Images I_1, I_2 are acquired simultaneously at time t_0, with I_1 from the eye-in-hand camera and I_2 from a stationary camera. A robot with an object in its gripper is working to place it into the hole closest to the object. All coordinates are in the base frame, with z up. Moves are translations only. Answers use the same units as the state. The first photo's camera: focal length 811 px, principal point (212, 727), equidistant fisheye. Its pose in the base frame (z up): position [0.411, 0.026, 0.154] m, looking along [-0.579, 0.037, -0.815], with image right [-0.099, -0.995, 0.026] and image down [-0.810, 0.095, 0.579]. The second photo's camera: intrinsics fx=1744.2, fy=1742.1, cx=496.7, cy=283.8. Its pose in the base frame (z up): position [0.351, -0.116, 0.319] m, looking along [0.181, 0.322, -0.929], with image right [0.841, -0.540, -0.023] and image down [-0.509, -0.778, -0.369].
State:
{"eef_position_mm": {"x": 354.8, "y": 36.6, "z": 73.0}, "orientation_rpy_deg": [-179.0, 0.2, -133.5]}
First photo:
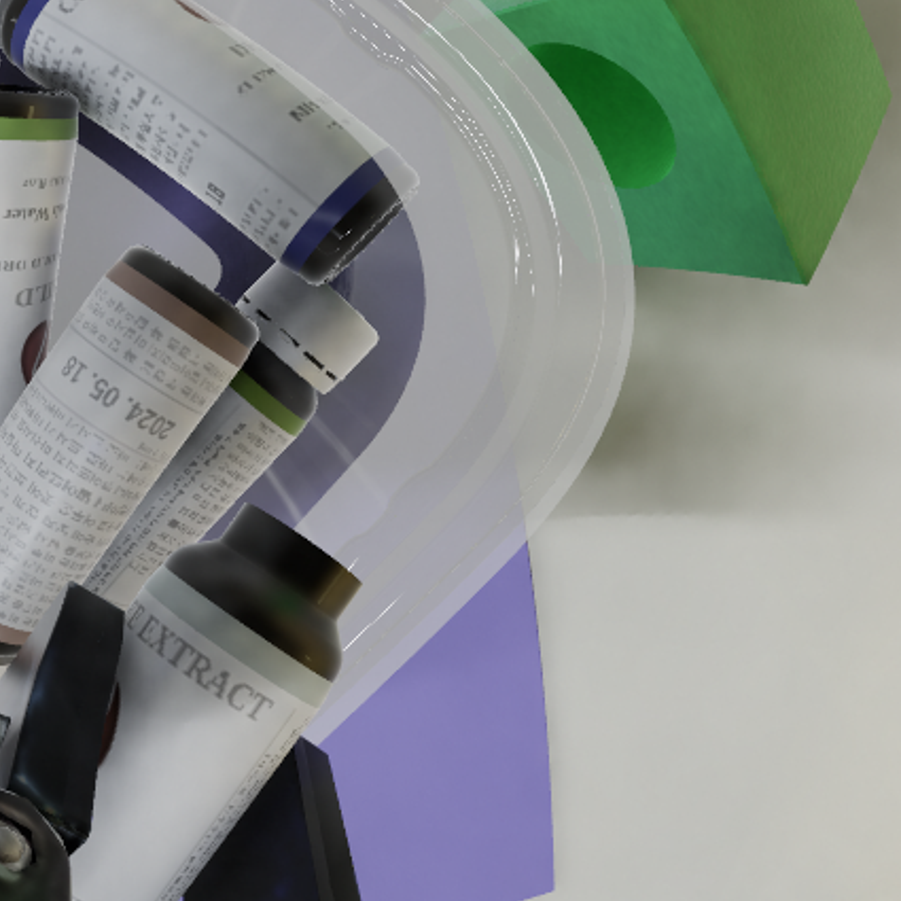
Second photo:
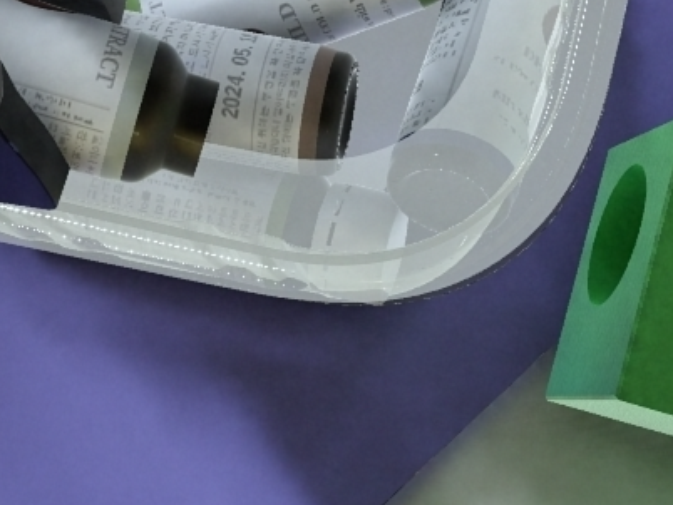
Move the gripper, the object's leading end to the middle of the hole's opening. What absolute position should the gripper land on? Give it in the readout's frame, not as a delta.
{"x": 405.1, "y": -7.1, "z": 51.3}
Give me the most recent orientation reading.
[-179.0, 0.2, -133.5]
